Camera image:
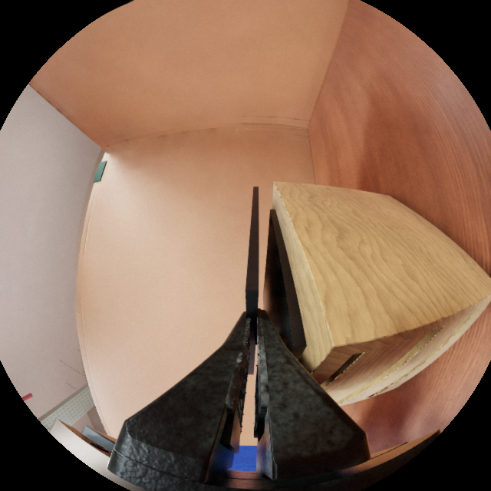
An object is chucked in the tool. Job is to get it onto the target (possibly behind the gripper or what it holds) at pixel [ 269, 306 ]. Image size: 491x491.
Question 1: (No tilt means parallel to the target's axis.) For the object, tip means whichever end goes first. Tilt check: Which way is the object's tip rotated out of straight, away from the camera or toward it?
The tip is rotated 2° toward the camera.

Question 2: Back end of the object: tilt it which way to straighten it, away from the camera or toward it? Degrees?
Toward the camera, 2°

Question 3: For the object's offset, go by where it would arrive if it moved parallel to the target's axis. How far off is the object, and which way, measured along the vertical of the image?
24.2 mm toward the top

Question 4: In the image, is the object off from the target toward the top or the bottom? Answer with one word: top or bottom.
top
